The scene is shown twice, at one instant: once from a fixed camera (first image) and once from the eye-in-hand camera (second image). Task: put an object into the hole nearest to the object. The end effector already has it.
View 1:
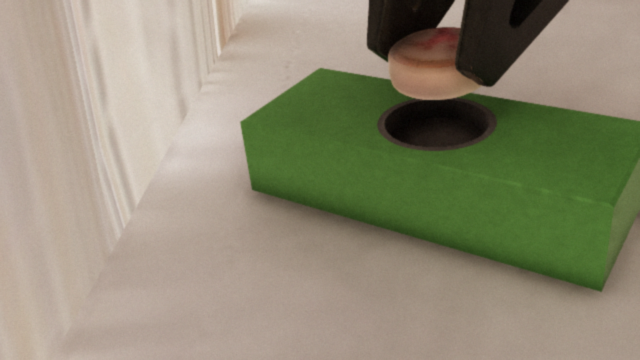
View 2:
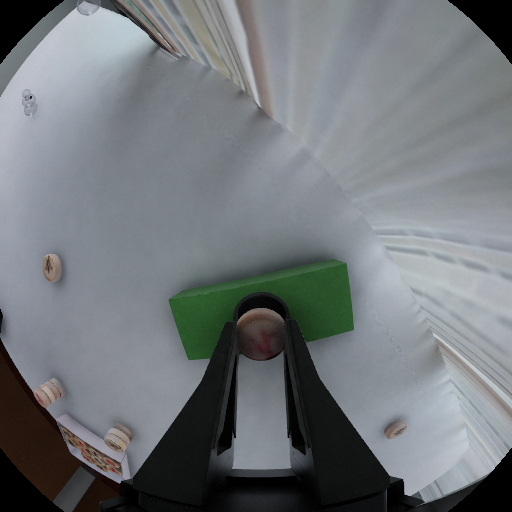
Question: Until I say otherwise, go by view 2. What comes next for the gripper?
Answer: Swing the object's rear end 4° away from the viewer, pivoting on its leading end. Shift the object 1.9 mm toward the viewer. Then guide it straight in.
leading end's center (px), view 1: (440, 79)
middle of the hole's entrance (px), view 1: (436, 121)
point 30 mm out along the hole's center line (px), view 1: (435, 16)
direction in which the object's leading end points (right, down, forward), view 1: [0.15, 0.82, 0.55]
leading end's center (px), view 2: (261, 331)
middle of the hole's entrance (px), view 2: (261, 319)
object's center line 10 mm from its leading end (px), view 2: (261, 338)
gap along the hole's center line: 11.9 mm
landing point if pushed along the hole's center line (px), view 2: (261, 322)
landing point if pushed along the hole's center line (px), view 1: (440, 119)
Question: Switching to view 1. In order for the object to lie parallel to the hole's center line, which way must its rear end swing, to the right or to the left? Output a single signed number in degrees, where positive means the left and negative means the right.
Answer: -3
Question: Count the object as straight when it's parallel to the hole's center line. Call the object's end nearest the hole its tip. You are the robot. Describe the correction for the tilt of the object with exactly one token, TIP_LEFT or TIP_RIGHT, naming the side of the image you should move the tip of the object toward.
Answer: TIP_LEFT
